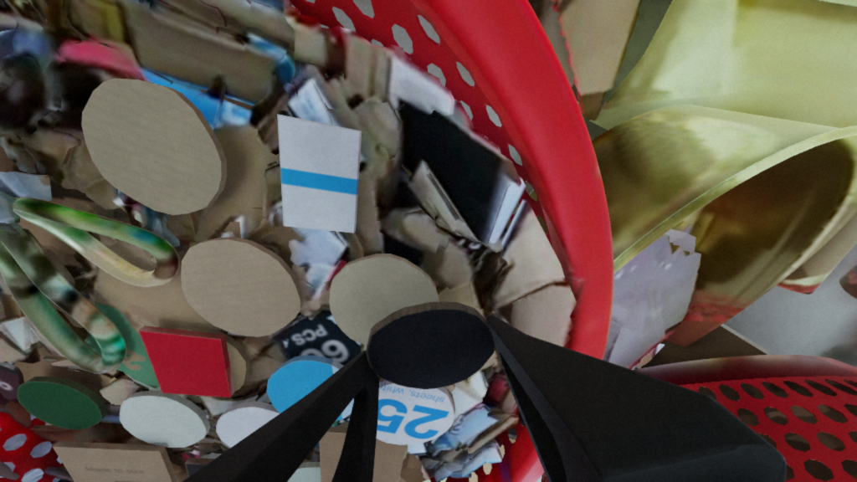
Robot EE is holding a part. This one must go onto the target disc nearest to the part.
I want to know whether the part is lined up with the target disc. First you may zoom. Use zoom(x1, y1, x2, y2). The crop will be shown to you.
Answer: zoom(290, 172, 600, 482)
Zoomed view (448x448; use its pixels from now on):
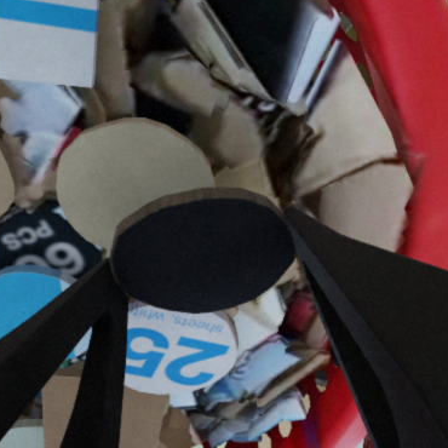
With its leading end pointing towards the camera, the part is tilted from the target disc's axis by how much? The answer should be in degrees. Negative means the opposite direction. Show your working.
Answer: Leading end at (203, 251)
10 mm back along its center line: (206, 282)
If it were straight, that would be at (204, 278)
The difference has a component of 3.9 px further from the camera
At about 2.69 px/mm, that's 3.9 / 2.69 = 1.4 mm
Its back end leans asin(1.4 / 10) = 8° that way, so its leading end points nearer to the camera
Answer: 8
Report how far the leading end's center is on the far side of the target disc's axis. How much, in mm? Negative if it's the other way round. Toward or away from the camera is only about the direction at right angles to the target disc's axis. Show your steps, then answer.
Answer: Leading end at (203, 251), target disc at (135, 194)
Gap along the axis ≈ 29.6 mm
Pushed straight on, it lands at (200, 190)
Its miss has a component of 7.8 px nearer to the camera
Scale that way ≈ 2.2 px/mm
Offset = 7.8 / 2.2 = 3.5 mm
Answer: -3.5
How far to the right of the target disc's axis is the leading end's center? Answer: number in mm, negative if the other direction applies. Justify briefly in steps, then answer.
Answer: Leading end at (203, 251), target disc at (135, 194)
Gap along the axis ≈ 29.6 mm
Pushed straight on, it lands at (200, 190)
Its miss has a component of 64.5 px to the right
Scale that way ≈ 2.66 px/mm
Offset = 64.5 / 2.66 = 24.2 mm
Answer: 24.2
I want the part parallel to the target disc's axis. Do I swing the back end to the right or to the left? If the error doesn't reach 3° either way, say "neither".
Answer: Left
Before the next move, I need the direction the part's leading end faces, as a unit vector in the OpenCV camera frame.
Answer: [-0.08, -0.51, 0.85]
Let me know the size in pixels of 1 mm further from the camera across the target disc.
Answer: 2.2
